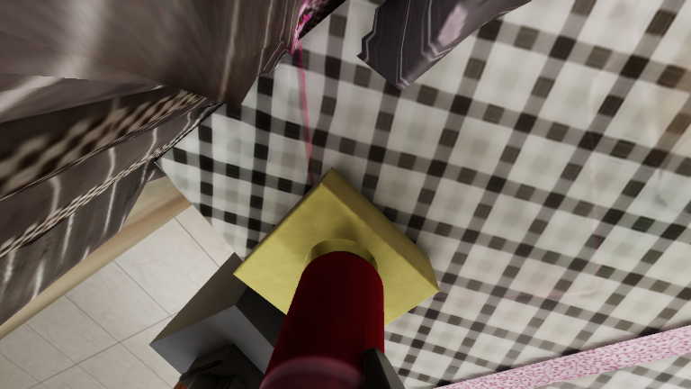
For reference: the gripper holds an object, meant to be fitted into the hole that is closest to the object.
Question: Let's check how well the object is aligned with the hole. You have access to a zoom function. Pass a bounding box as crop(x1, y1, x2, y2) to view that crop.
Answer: crop(220, 109, 500, 389)
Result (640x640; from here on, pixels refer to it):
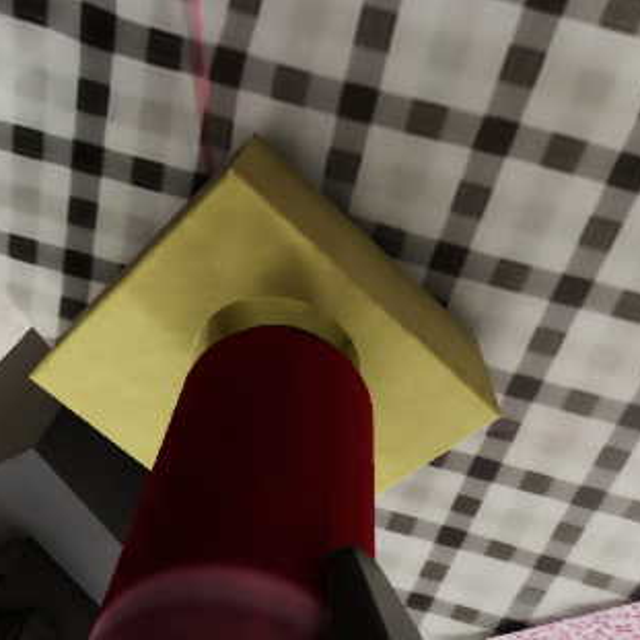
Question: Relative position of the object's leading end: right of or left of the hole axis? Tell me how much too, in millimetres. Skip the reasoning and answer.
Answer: right, 2.5 mm
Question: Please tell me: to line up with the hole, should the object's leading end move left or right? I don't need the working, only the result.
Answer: left
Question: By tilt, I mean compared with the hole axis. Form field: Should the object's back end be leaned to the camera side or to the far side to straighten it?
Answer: The back end should be leaned 8° to the far side.
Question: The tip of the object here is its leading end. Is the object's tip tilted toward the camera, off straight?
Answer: No.
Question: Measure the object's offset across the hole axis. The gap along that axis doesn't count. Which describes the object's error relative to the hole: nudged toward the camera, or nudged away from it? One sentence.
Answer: It's nudged toward the camera.
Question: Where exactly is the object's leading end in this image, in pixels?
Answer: (278, 398)
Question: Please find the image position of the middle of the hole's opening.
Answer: (274, 370)
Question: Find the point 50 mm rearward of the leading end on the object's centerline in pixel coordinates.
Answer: (251, 553)
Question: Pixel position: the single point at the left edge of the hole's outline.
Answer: (191, 353)
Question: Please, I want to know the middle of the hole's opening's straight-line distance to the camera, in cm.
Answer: 17.5 cm
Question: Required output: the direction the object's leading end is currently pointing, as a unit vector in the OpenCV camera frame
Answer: [0.09, -0.22, 0.97]
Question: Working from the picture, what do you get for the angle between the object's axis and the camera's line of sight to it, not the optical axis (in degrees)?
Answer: 33°
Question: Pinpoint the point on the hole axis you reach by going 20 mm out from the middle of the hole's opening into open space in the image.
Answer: (264, 419)
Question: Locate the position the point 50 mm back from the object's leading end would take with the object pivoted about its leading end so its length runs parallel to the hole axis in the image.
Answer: (244, 581)
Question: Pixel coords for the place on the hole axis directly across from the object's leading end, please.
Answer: (268, 403)
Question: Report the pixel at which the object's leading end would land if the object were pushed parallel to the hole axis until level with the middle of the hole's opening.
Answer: (284, 366)
